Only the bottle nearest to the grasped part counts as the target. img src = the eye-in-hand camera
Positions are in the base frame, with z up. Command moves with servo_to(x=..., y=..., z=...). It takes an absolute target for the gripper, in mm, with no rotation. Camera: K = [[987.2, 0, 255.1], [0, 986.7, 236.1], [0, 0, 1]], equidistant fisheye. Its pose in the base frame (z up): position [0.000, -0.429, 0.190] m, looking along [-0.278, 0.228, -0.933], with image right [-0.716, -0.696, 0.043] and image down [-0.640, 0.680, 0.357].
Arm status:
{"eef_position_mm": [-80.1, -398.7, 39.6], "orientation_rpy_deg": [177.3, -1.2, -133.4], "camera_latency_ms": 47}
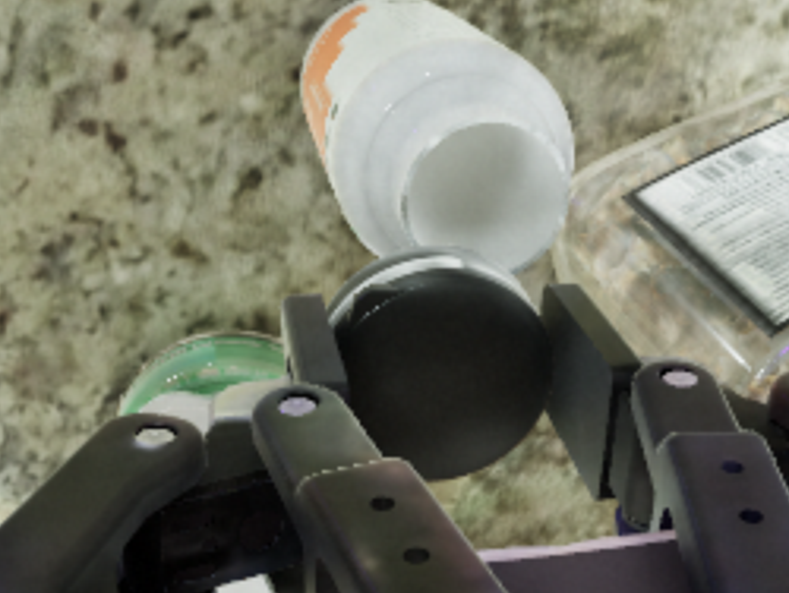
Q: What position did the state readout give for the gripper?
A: [-80.1, -398.7, 39.6]

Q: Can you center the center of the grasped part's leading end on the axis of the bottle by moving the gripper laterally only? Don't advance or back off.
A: servo_to(x=-71.6, y=-423.9, z=39.6)

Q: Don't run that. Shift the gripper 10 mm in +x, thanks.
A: servo_to(x=-70.1, y=-398.7, z=39.6)
